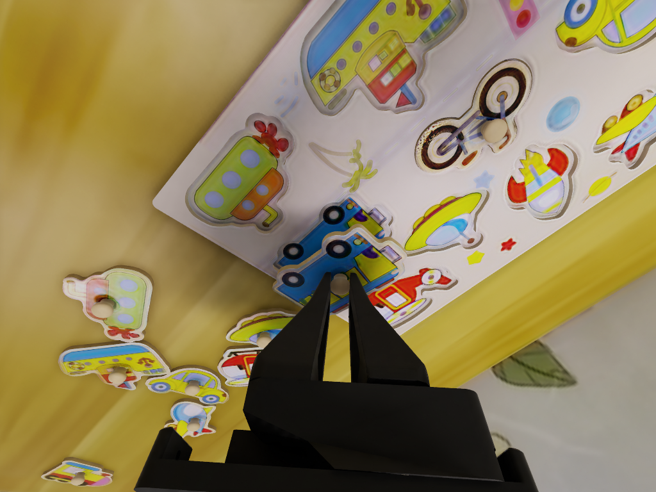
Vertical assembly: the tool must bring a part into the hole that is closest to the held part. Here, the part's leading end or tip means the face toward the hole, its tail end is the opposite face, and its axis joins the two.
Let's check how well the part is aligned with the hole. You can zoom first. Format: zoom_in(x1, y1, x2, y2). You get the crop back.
zoom_in(240, 170, 440, 370)
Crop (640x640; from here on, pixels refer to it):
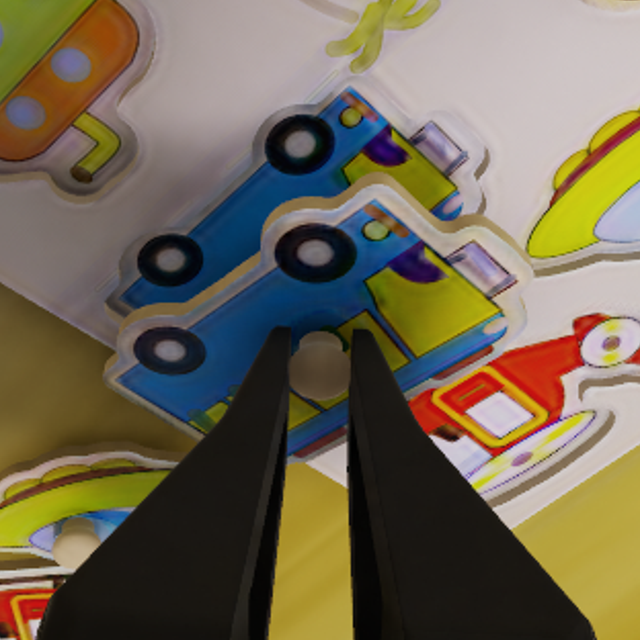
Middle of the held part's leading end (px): [318, 328]
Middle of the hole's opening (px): [305, 244]
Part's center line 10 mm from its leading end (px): [317, 369]
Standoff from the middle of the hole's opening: 23.5 mm
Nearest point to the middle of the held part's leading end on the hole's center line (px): [325, 315]
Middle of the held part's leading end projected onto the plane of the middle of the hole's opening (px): [299, 256]
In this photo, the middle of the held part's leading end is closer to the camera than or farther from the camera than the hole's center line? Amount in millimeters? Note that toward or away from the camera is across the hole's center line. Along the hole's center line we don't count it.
2.6 mm farther
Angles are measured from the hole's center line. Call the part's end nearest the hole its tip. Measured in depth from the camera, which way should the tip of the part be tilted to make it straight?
Away from the camera
